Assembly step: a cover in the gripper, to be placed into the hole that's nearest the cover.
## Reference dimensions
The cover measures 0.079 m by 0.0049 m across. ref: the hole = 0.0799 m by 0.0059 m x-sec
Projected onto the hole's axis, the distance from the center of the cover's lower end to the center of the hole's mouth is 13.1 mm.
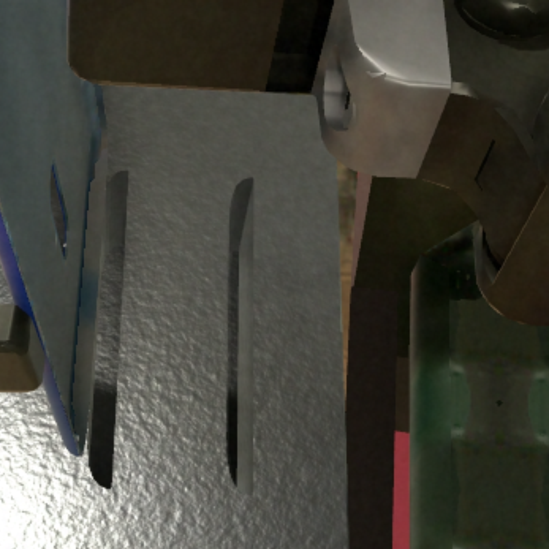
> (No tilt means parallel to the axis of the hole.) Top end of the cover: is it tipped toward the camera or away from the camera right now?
toward

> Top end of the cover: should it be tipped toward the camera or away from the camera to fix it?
away

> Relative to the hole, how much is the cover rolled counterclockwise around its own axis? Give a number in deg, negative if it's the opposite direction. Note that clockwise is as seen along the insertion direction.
-1

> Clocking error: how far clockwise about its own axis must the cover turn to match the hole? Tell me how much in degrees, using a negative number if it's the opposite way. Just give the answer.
-1

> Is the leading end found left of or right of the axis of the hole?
Left

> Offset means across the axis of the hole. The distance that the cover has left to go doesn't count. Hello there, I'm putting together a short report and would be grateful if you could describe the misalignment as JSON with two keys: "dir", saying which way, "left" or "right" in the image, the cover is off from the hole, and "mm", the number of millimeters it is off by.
{"dir": "left", "mm": 4}

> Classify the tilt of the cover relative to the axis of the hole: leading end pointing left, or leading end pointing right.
Right

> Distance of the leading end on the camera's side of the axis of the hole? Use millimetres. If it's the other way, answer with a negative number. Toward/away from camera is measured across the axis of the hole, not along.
0
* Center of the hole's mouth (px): (107, 319)
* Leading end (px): (87, 293)
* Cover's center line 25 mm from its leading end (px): (75, 238)
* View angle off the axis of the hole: 26°
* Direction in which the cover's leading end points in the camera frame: [0.00, 0.42, 0.91]
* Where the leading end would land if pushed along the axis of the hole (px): (87, 320)
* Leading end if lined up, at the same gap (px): (108, 292)
